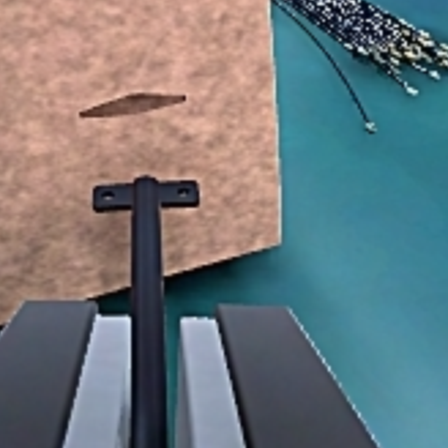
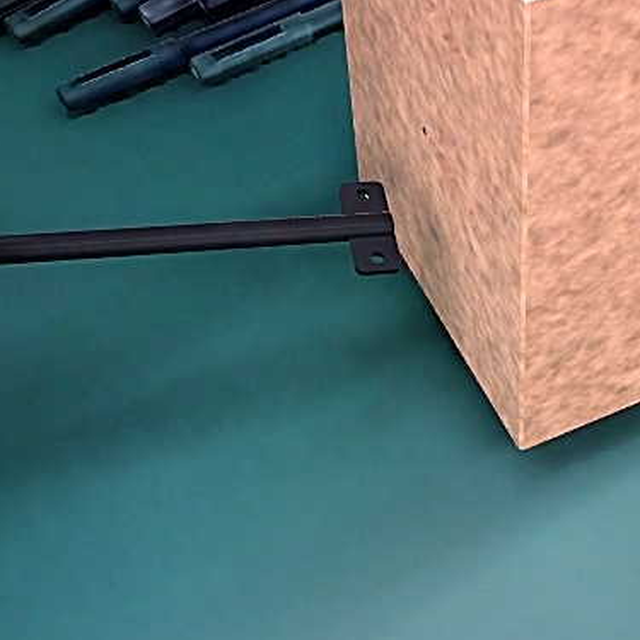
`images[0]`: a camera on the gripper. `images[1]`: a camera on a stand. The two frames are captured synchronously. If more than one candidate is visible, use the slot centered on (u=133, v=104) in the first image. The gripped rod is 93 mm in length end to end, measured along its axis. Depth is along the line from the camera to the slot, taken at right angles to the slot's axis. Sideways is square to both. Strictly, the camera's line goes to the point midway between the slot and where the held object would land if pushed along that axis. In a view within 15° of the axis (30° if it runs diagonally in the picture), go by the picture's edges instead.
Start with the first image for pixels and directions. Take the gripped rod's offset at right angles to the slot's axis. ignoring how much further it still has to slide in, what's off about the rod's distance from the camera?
it's too far
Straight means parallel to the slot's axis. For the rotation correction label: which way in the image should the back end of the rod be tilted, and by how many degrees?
Right, 10.1°
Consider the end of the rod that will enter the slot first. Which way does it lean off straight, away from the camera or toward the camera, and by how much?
Away from the camera, 11.8°
